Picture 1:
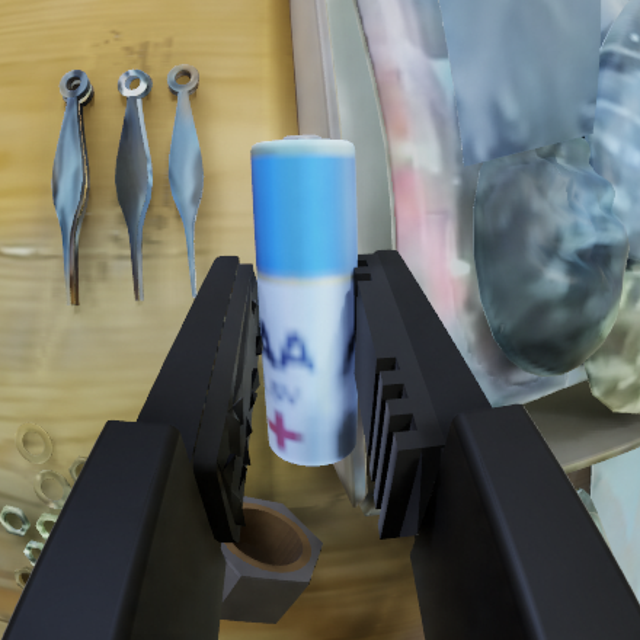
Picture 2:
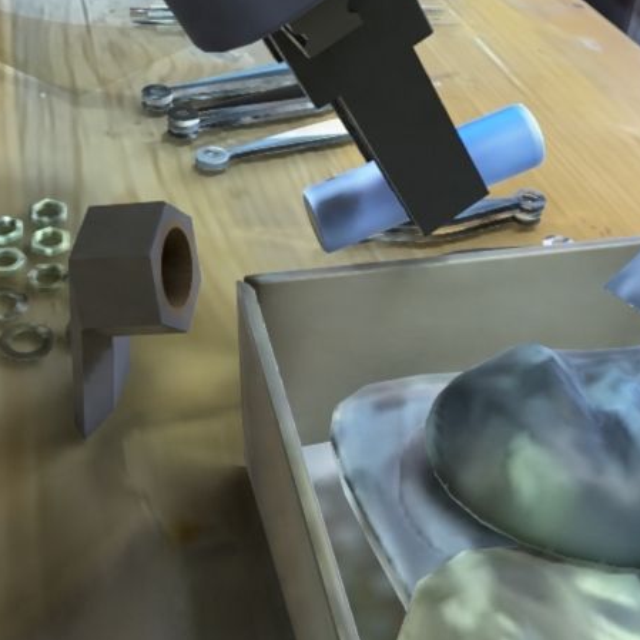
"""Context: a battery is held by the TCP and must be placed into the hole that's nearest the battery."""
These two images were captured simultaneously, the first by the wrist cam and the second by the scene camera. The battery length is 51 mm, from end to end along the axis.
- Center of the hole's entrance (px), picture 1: (264, 535)
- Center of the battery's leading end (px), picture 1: (312, 444)
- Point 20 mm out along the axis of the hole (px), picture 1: (304, 471)
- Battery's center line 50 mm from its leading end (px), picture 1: (303, 143)
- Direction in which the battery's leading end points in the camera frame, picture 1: [0.04, 0.99, 0.13]
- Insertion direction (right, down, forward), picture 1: [-0.42, 0.91, 0.04]
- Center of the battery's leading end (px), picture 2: (313, 222)
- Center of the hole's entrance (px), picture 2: (177, 267)
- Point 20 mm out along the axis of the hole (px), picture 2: (269, 262)
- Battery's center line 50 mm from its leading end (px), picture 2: (529, 134)
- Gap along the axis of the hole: 30 mm
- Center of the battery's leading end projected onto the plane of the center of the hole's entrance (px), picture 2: (173, 231)
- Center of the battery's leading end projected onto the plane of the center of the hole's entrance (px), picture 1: (247, 552)

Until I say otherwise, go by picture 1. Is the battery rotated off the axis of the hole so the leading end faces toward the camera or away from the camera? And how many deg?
Away, 14 deg

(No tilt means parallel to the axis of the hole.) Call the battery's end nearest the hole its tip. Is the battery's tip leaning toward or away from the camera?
It's leaning away from the camera.

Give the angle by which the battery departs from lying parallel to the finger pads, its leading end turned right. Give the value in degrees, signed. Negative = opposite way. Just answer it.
0

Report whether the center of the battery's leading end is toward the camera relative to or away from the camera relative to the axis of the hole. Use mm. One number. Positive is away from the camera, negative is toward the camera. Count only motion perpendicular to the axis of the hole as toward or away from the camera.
-8

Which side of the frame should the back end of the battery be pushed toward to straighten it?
Right

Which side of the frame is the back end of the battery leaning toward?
Left

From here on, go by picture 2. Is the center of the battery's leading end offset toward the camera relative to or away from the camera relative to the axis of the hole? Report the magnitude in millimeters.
Toward, 1 mm
